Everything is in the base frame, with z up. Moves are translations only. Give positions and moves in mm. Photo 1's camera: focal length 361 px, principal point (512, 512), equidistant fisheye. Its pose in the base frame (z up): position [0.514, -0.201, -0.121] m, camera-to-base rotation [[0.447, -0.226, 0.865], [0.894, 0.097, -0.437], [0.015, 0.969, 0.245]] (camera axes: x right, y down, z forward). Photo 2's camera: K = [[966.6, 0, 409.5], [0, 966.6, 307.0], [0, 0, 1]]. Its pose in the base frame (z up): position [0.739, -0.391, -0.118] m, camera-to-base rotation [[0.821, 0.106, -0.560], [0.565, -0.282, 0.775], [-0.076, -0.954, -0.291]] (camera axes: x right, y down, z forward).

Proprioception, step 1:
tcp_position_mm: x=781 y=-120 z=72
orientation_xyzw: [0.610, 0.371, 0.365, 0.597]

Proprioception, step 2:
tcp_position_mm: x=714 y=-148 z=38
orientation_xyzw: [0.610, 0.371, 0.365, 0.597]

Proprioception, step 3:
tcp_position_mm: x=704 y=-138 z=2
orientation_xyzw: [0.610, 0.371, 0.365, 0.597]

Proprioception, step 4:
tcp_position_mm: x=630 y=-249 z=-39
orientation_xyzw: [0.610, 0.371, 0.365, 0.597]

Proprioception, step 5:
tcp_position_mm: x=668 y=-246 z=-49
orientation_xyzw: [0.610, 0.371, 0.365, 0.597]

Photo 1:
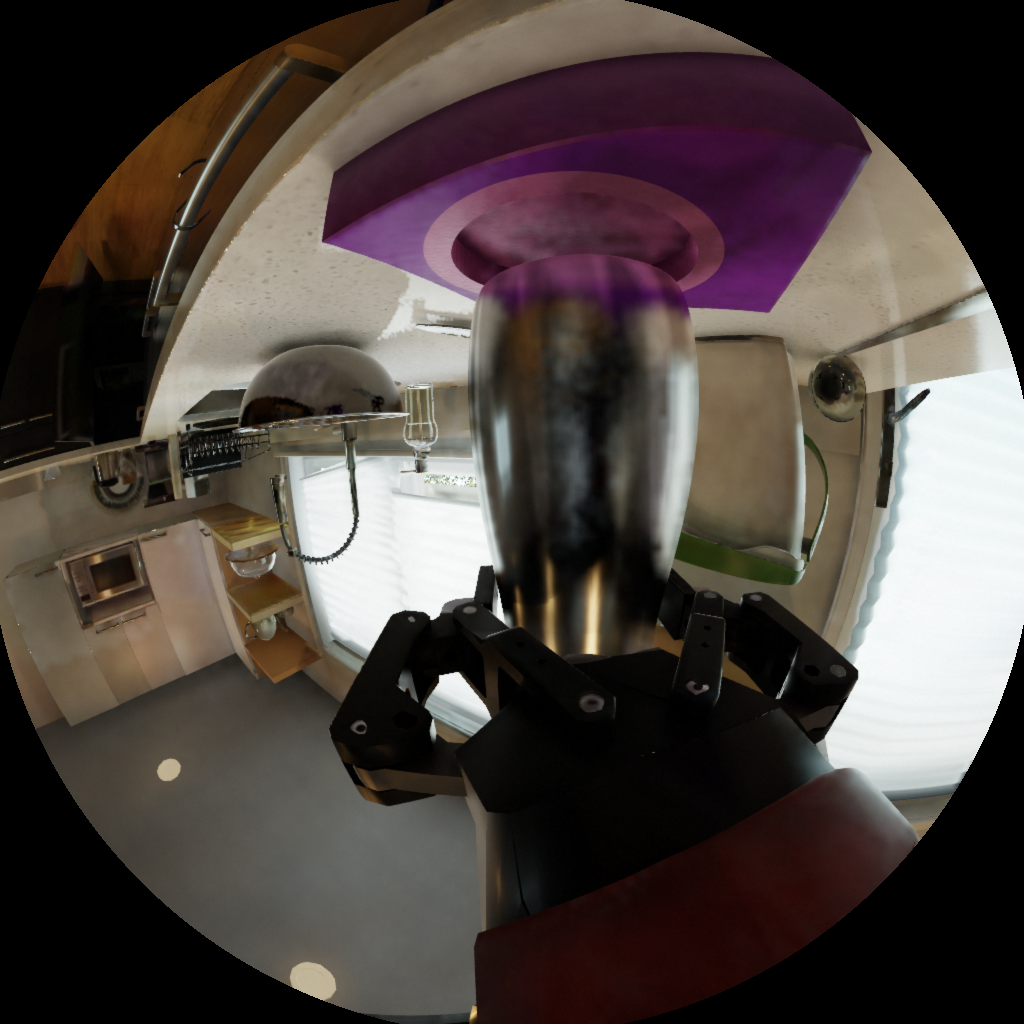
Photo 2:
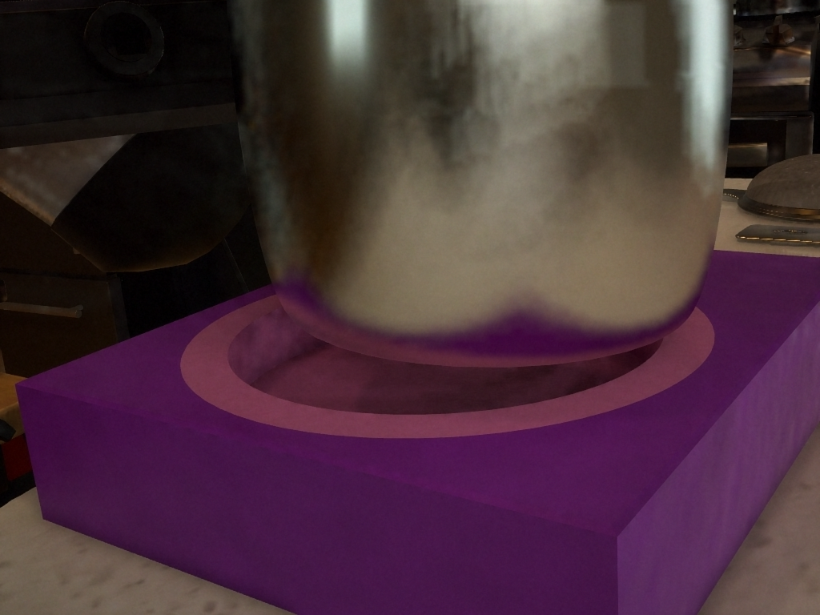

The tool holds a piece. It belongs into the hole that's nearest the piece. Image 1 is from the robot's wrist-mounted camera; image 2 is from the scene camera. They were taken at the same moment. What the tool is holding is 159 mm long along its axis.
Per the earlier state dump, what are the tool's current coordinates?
x=668 y=-246 z=-49

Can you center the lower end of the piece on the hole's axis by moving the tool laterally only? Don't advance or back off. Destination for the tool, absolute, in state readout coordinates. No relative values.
x=656 y=-243 z=-49

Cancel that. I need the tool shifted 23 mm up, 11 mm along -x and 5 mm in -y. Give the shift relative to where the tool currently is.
x=-11 y=-5 z=23
